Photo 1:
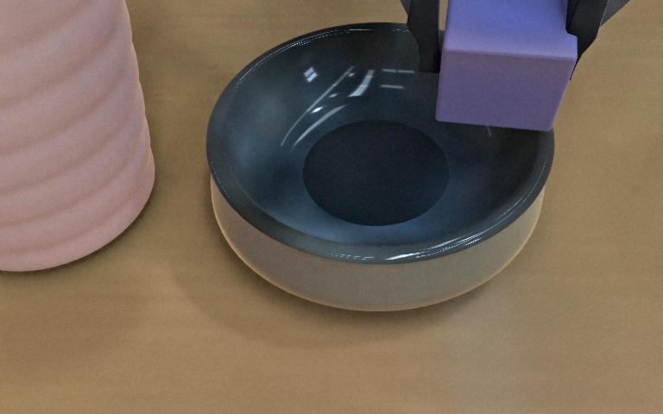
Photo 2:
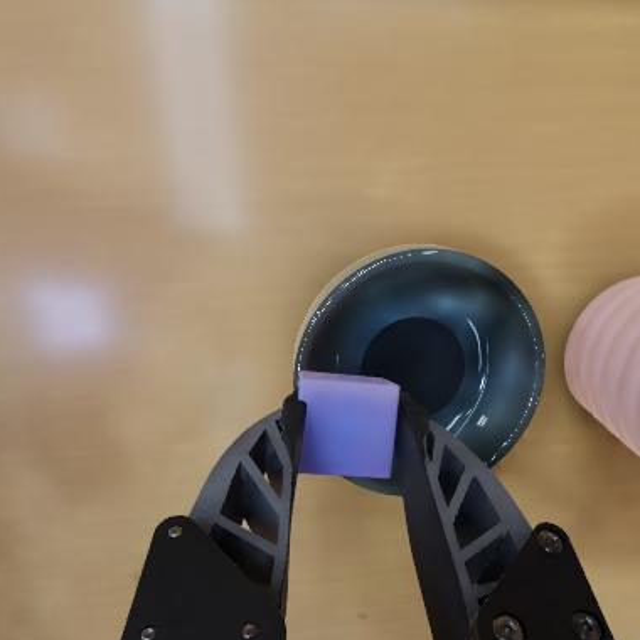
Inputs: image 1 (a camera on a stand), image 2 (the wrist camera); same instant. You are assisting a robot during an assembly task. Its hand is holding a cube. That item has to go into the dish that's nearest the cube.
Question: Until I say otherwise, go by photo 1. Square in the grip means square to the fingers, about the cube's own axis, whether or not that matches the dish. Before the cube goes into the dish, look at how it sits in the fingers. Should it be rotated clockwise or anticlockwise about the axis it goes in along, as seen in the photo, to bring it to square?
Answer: It should be rotated anticlockwise.

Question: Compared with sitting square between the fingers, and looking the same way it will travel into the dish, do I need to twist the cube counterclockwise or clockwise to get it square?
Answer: counterclockwise

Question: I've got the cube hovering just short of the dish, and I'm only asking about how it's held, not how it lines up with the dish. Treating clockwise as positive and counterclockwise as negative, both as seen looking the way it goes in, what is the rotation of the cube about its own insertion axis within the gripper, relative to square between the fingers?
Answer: 2.0°

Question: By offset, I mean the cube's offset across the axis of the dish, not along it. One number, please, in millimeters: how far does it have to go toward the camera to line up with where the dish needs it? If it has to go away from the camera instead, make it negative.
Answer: +13 mm

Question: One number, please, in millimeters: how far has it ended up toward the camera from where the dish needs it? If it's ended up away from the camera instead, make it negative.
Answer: -13 mm

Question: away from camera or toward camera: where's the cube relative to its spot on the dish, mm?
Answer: away from camera, 13 mm

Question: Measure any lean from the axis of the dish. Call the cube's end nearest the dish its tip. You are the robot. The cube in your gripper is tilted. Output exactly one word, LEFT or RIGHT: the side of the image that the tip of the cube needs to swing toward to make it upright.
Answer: LEFT

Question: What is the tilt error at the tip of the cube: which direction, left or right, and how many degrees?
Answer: Right, 1.6°

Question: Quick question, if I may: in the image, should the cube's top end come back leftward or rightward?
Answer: It should come back 1.6° rightward.

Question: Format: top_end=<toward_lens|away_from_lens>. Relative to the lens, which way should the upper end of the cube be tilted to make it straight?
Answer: top_end=away_from_lens

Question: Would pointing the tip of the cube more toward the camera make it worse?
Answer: No

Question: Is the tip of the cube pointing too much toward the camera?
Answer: No

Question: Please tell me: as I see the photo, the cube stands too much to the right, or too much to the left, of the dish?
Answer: Too much to the right

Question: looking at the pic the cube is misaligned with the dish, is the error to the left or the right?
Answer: to the right

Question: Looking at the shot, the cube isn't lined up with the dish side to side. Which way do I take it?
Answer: Left
